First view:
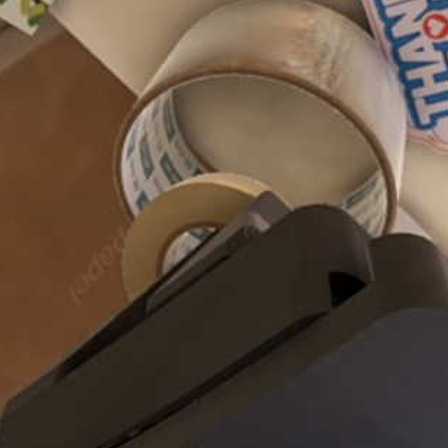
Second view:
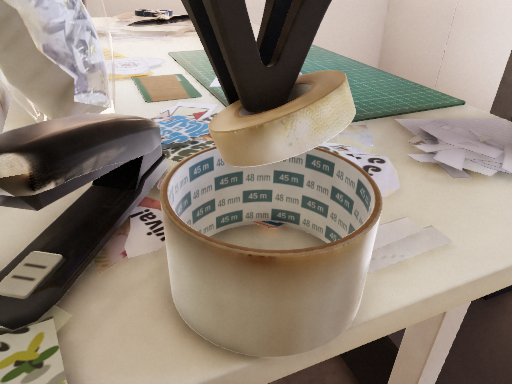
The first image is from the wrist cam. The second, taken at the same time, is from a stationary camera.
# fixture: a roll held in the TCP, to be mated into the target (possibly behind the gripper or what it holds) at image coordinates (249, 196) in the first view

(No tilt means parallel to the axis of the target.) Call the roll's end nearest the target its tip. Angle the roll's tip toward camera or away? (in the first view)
toward
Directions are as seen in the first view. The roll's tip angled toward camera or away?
away
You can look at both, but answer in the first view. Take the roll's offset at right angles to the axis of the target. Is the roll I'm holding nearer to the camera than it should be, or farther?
It's farther than it should be.
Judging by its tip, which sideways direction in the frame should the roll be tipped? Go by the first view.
Left
